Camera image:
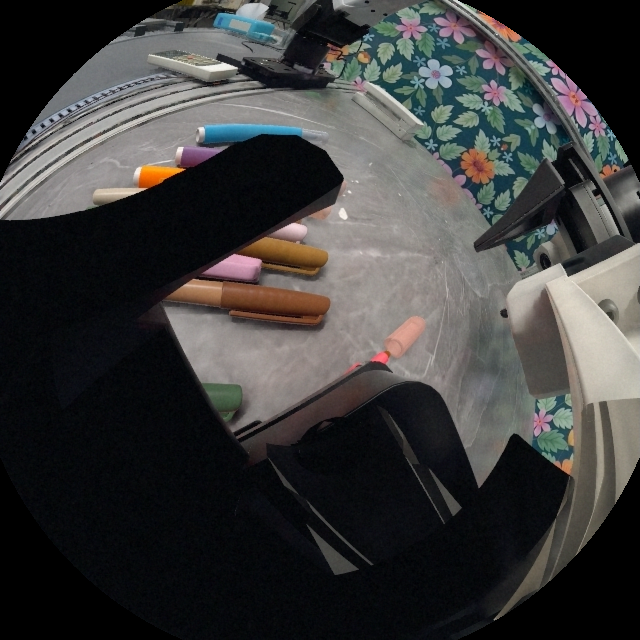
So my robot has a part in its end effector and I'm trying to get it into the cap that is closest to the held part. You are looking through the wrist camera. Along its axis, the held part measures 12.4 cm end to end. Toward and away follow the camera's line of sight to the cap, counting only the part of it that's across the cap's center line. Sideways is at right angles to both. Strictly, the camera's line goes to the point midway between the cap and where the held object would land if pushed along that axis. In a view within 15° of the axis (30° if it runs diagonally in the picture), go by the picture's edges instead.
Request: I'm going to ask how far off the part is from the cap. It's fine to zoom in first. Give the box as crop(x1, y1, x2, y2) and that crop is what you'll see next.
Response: crop(330, 300, 430, 400)
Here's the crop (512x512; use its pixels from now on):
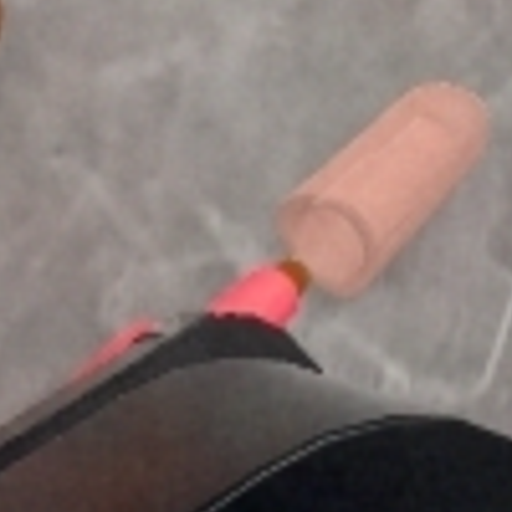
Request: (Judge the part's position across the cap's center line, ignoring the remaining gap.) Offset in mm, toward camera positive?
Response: 1.6 mm
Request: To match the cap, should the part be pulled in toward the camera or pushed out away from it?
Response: Pushed out
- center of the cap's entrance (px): (327, 243)
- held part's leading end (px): (305, 266)
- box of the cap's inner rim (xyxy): [292, 207, 362, 279]
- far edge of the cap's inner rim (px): (306, 263)
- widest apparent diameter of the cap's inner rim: 82 px
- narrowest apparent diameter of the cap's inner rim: 58 px
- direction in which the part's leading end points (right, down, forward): [0.68, -0.39, 0.62]
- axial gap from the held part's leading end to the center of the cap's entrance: 7.0 mm
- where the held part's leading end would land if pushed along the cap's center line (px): (334, 238)
